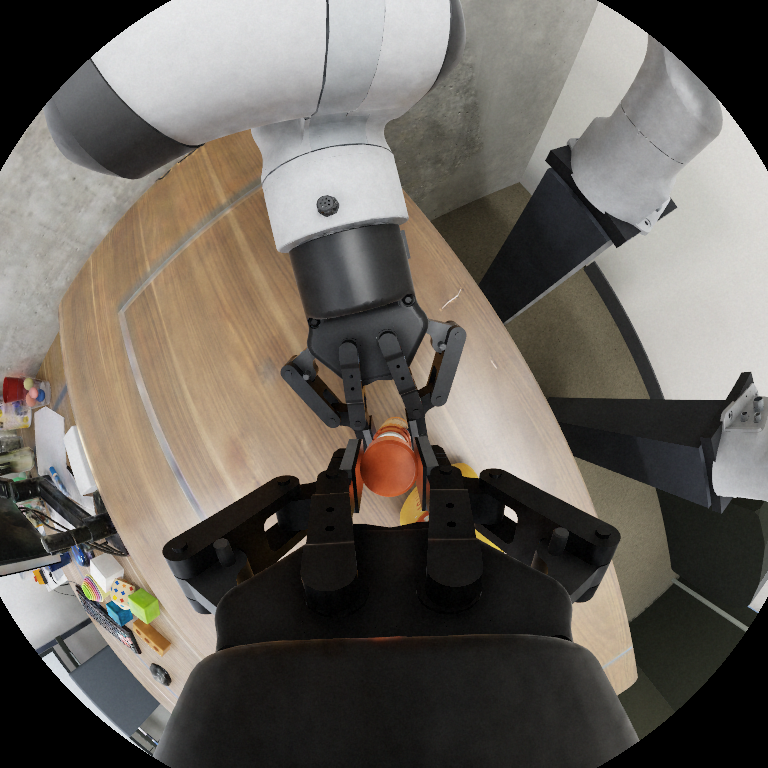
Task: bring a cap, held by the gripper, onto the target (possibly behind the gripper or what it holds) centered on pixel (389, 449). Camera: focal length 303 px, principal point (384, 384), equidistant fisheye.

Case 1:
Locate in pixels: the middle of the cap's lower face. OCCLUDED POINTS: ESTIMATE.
(388, 460)

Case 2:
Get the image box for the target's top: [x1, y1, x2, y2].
[372, 432, 407, 466]

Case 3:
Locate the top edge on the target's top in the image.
(390, 431)

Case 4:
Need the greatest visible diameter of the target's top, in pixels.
35 px

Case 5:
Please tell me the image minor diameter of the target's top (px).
34 px

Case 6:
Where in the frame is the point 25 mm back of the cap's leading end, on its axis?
(389, 469)

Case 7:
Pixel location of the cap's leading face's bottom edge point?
(388, 485)

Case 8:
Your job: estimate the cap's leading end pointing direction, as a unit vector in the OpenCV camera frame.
[0.01, 0.09, 1.00]

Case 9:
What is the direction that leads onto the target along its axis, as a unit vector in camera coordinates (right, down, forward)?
[0.09, 0.03, 1.00]

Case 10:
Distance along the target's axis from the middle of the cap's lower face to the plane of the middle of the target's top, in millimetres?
Unclear when looking along the axis: about 22 to 43 mm. A side view would settle it.

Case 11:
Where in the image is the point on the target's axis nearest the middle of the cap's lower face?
(385, 460)

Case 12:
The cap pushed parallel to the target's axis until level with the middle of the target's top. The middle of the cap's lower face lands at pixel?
(392, 449)

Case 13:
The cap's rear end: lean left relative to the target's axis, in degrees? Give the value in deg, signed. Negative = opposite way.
-5

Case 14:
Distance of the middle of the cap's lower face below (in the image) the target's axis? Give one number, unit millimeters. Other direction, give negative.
0

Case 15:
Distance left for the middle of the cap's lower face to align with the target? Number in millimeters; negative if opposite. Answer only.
2

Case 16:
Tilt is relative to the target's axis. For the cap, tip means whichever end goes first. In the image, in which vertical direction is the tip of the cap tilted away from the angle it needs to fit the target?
Down

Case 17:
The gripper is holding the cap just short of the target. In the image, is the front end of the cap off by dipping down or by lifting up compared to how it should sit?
down

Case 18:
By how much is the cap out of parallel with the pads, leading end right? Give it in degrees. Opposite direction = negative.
0

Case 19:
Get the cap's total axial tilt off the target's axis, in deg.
6°
